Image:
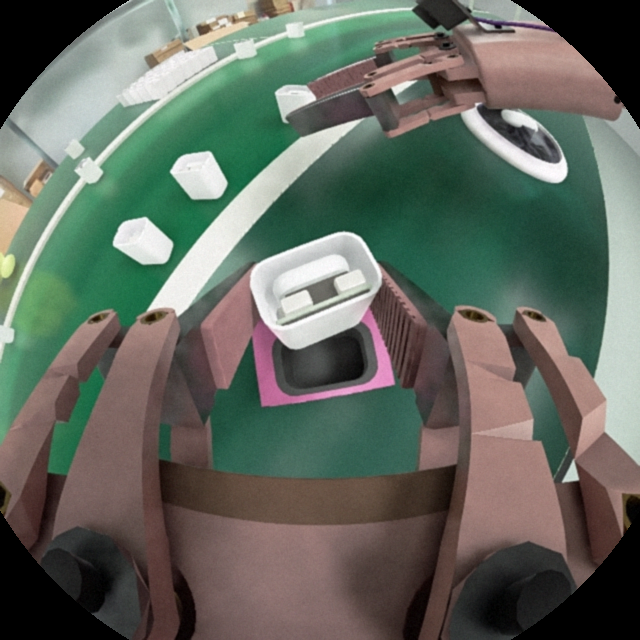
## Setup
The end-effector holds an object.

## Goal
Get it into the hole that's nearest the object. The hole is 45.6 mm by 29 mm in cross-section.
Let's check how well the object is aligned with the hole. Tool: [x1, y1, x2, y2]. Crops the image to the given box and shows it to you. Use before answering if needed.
[210, 170, 460, 420]
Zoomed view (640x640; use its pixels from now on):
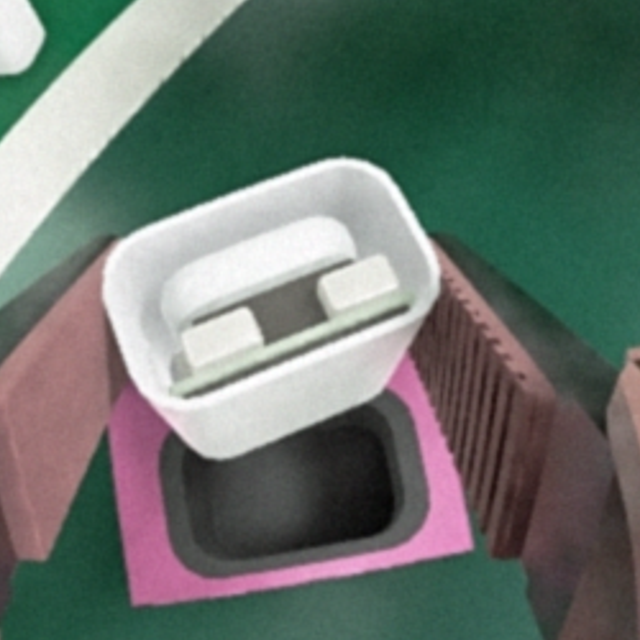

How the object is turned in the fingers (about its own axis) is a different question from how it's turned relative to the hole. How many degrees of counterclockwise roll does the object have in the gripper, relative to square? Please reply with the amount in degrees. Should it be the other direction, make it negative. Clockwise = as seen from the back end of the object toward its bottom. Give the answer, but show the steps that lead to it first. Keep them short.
Across its bottom, its midline runs from (176, 411) to (372, 330)
Square in the fingers, that would run from (169, 370) to (382, 369)
So it's rolled about 23° counterclockwise
Answer: 23

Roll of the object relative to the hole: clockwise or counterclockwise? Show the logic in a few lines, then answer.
Across its bottom, its midline runs from (176, 411) to (372, 330)
Matched to the hole, that would run from (170, 388) to (380, 352)
So it's rolled about 13° counterclockwise
Answer: Counterclockwise

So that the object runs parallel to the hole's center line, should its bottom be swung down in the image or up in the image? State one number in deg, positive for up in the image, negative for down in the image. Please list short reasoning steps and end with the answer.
Bottom at (276, 370)
30 mm back along its center line: (272, 315)
If it were straight, that would be at (255, 319)
The difference has a component of 4.2 px up in the image
At about 6.08 px/mm, that's 4.2 / 6.08 = 0.7 mm
Its back end leans asin(0.7 / 30) = 1° that way, so its bottom points down in the image
Answer: 1

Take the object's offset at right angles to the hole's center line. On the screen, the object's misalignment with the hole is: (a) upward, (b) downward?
(a) upward

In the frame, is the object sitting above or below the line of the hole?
Above

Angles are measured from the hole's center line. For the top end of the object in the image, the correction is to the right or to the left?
left

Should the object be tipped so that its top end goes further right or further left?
left
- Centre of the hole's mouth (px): (291, 481)
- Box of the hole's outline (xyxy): [181, 403, 404, 560]
